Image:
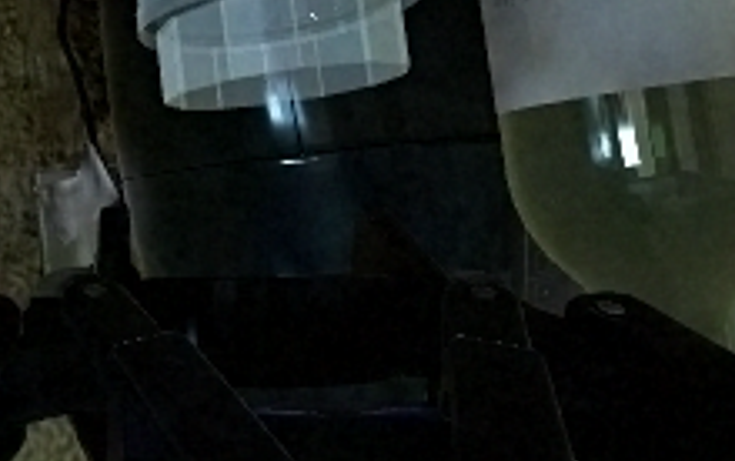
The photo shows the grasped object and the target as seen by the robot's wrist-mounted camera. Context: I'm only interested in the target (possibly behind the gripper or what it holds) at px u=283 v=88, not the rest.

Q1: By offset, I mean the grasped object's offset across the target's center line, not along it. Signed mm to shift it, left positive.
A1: -11 mm

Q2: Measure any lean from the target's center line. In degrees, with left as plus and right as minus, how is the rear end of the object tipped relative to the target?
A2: +4°

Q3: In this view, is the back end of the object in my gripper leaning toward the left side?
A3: Yes

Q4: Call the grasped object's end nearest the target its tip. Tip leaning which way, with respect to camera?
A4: Away from the camera.
